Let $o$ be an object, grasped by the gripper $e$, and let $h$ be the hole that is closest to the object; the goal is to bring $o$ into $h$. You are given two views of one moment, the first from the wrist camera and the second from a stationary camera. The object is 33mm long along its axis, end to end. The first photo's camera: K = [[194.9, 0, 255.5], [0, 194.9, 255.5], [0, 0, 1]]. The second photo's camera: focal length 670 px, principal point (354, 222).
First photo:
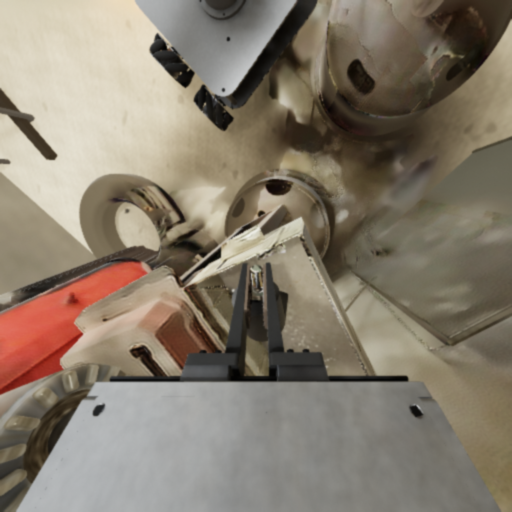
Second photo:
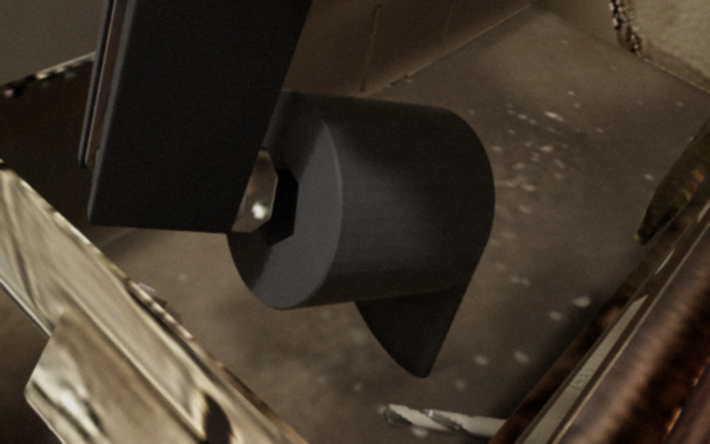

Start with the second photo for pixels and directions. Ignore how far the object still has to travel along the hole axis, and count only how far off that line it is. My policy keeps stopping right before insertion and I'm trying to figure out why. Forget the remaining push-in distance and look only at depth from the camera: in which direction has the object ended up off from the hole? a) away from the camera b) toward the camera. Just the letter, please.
a

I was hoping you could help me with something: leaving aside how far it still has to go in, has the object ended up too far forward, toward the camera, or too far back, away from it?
back

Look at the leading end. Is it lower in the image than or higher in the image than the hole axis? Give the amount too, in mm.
2.0 mm higher

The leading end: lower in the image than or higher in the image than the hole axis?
higher

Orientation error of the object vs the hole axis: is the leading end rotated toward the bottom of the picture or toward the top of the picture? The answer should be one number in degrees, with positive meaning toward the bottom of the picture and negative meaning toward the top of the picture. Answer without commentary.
6

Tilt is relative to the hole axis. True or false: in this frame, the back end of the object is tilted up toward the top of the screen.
True

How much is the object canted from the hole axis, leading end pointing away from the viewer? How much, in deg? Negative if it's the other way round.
-7
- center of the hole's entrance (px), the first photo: (255, 294)
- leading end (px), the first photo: (258, 293)
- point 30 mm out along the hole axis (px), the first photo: (247, 272)
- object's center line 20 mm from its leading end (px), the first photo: (257, 278)
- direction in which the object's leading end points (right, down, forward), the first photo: [0.05, 0.77, 0.64]
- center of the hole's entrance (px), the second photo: (273, 200)
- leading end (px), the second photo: (261, 190)
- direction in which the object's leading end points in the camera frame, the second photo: [0.85, 0.09, 0.52]
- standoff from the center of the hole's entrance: 1.3 mm
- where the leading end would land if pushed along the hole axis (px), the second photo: (266, 190)
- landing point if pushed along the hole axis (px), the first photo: (258, 294)
